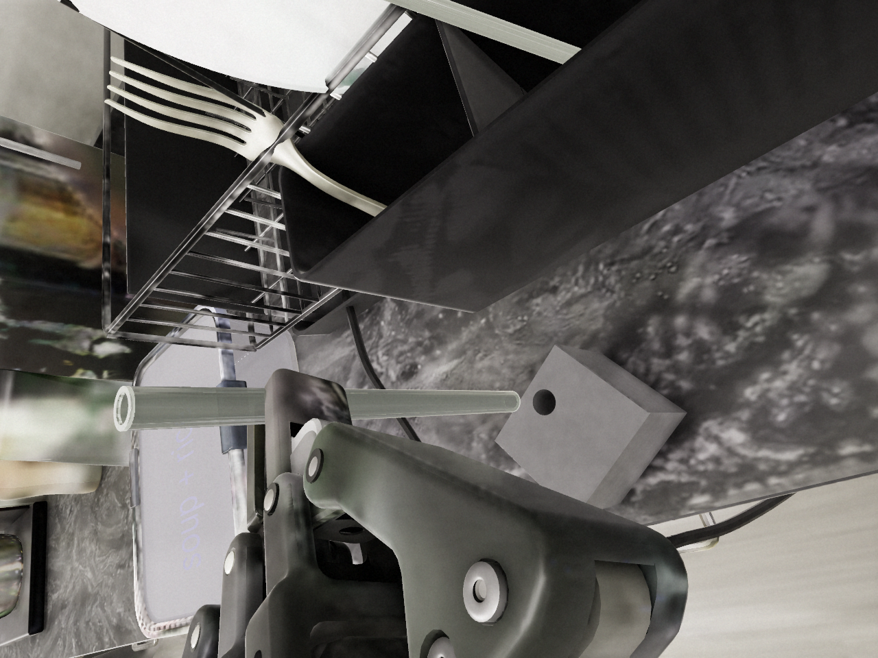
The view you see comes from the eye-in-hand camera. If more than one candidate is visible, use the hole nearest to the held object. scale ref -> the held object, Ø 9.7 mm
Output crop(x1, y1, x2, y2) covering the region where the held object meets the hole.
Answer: crop(460, 330, 580, 450)
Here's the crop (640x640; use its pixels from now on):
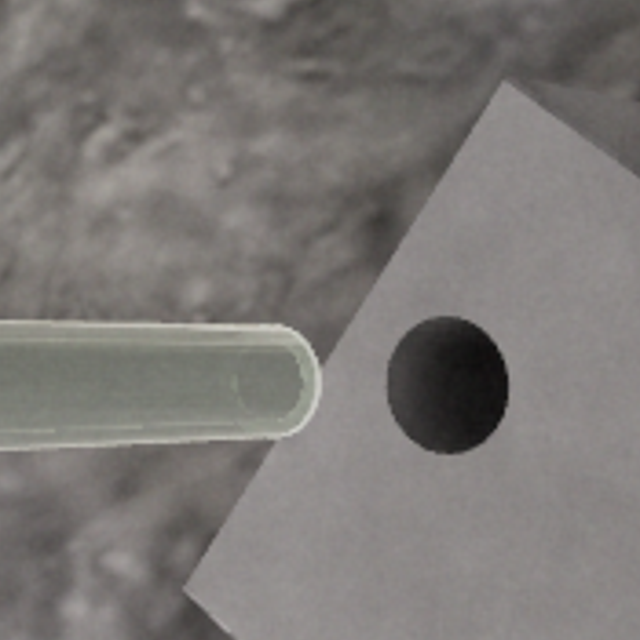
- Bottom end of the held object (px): (271, 380)
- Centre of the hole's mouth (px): (446, 385)
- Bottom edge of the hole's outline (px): (446, 454)
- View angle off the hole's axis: 29.1°
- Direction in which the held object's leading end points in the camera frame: [0.64, 0.10, 0.76]
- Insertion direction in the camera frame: [0.65, 0.12, 0.75]
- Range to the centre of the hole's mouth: 24.6 cm
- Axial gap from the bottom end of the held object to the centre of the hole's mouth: 15.9 mm
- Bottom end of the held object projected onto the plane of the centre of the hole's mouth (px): (367, 383)
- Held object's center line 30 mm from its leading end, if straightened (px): (62, 374)

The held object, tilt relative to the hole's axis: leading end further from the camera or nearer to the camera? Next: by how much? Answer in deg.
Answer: Further, 1.2°

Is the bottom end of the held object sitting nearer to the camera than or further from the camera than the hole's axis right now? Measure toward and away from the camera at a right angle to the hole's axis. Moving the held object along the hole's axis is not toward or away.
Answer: Further

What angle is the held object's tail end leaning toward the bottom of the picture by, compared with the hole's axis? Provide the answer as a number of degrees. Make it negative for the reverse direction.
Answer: 1.5
